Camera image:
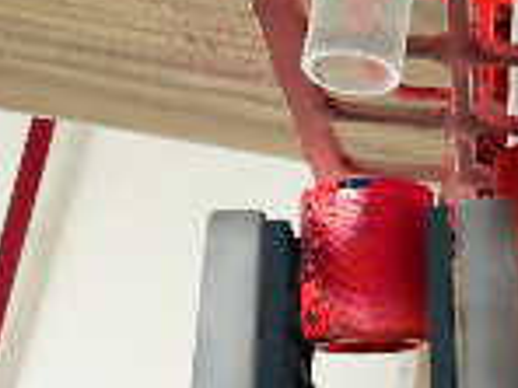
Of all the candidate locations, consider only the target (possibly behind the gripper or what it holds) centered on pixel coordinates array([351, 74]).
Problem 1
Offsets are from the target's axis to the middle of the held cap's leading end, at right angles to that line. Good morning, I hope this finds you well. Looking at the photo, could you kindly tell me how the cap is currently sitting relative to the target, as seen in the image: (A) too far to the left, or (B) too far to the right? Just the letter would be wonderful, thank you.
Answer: B
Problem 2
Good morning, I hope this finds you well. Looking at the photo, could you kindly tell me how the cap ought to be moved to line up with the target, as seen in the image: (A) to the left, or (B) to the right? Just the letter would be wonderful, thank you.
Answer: A
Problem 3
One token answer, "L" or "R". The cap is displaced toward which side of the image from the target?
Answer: R
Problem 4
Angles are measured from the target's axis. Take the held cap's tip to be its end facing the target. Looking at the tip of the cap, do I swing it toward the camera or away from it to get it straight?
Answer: Away
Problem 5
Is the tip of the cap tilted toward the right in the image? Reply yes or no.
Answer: no
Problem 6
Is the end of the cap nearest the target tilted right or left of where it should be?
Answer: left
